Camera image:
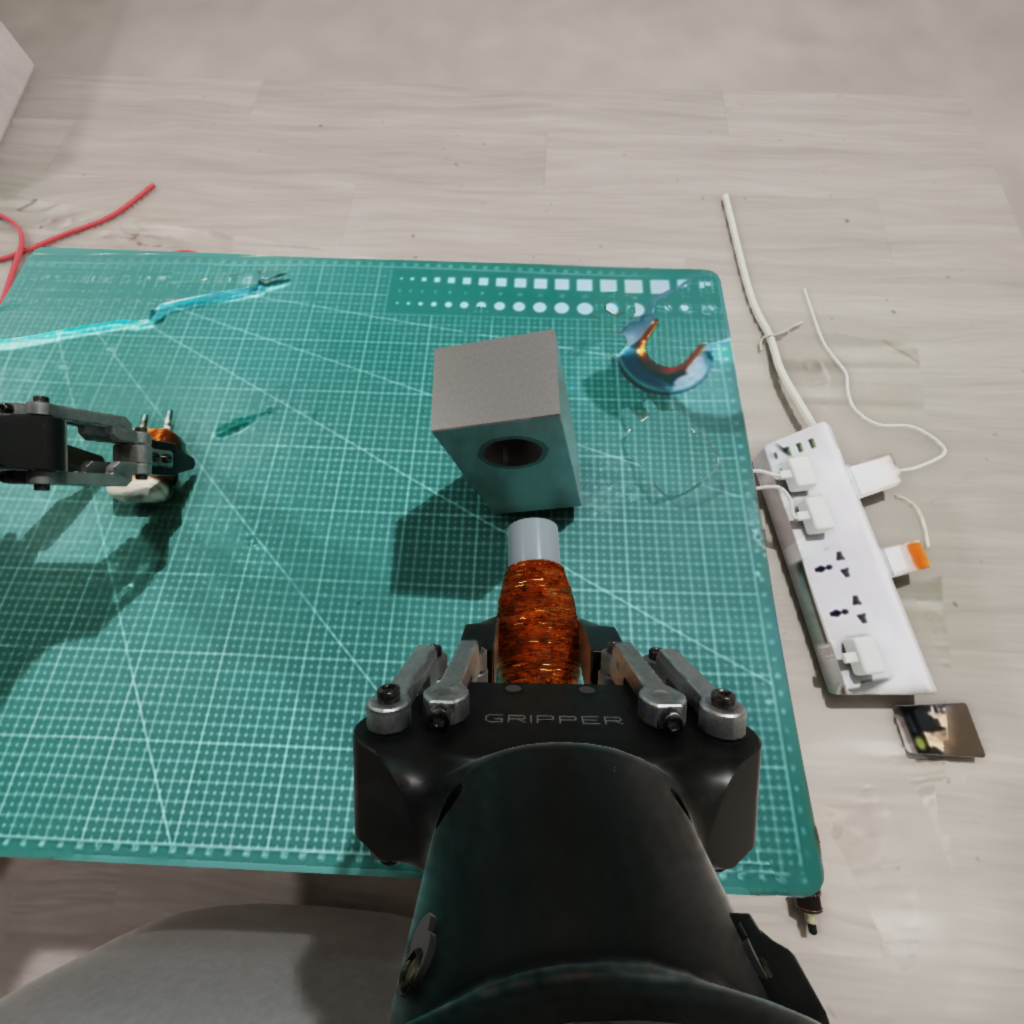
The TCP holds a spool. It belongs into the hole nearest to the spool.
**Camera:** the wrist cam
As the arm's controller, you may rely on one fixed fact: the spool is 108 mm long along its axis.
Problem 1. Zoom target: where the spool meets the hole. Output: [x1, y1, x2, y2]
[310, 360, 710, 760]
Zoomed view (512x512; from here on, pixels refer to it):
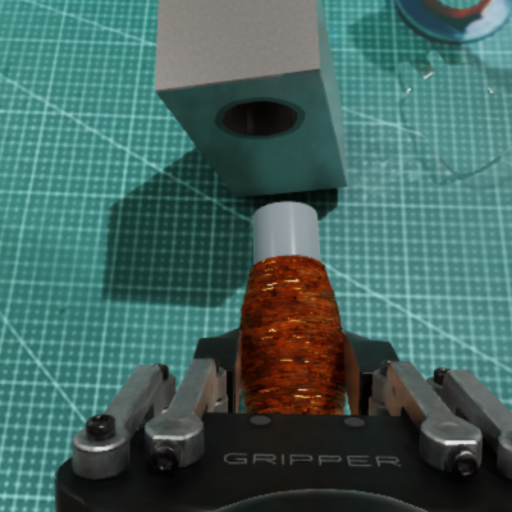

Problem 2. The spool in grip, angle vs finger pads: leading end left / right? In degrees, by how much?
2° left

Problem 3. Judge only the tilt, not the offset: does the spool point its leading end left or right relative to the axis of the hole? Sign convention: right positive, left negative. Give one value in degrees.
0

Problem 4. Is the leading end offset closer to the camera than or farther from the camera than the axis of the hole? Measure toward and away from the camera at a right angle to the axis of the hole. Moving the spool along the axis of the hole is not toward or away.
farther

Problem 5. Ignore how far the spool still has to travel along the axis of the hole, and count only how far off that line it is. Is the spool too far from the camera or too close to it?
Too far from the camera, by 10 mm.

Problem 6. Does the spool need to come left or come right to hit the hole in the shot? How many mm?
Left, 9 mm

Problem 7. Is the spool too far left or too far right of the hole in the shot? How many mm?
Right, 9 mm

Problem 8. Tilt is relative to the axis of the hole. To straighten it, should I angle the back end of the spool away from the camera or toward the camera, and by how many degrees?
Away from the camera, 9 degrees

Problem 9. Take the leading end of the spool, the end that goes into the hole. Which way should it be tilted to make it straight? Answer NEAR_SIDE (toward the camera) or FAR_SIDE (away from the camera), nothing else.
NEAR_SIDE

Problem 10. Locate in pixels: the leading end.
[284, 216]

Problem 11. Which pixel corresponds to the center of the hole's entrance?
[259, 119]

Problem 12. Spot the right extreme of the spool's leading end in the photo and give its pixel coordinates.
[317, 215]

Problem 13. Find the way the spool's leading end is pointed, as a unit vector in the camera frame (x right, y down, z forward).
[-0.02, -0.87, 0.48]

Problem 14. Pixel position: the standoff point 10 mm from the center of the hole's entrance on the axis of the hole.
[260, 142]

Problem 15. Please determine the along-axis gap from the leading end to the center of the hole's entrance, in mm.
37

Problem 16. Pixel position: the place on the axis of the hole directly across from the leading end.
[262, 209]

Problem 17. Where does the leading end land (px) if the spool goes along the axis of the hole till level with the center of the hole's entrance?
[281, 129]

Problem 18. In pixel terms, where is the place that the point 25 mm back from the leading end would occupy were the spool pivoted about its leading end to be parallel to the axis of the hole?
[287, 280]
